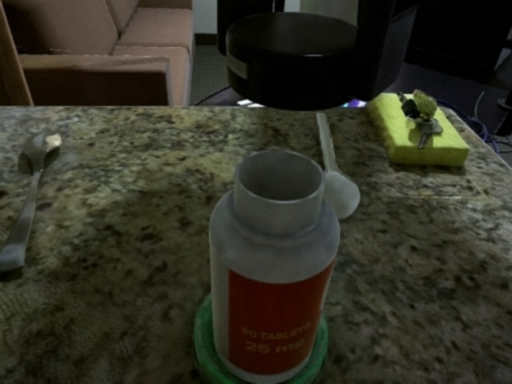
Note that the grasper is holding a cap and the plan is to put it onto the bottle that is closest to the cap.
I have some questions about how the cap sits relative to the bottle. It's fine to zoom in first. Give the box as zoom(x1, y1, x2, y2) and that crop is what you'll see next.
zoom(150, 0, 450, 300)
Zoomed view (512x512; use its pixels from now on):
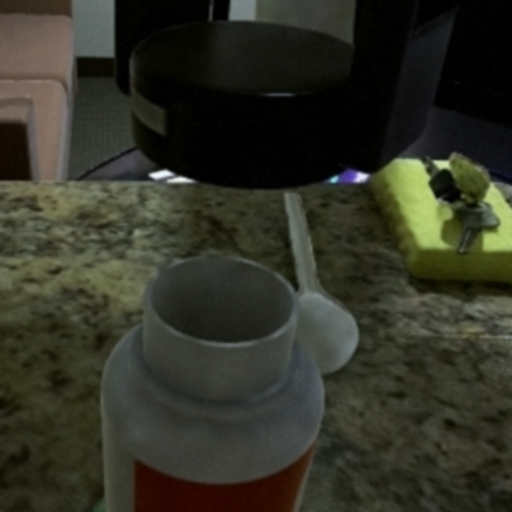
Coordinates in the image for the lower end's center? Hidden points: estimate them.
(245, 137)
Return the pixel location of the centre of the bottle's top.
(221, 296)
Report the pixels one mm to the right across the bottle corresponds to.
4.9
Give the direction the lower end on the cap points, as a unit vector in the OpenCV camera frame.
[-0.03, 0.77, 0.64]
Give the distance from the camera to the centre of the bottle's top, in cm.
13.6 cm
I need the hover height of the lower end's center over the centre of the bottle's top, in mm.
32.9 mm
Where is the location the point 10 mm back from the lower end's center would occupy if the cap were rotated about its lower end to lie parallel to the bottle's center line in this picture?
(251, 79)
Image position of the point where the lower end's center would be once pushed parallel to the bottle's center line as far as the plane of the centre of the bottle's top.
(228, 289)
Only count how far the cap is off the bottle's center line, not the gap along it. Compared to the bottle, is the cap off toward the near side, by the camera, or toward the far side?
Toward the far side, 2.9 mm.
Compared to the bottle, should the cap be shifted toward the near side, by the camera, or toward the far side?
Toward the near side, 2.9 mm.
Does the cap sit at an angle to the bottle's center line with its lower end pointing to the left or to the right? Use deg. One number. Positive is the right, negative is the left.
1
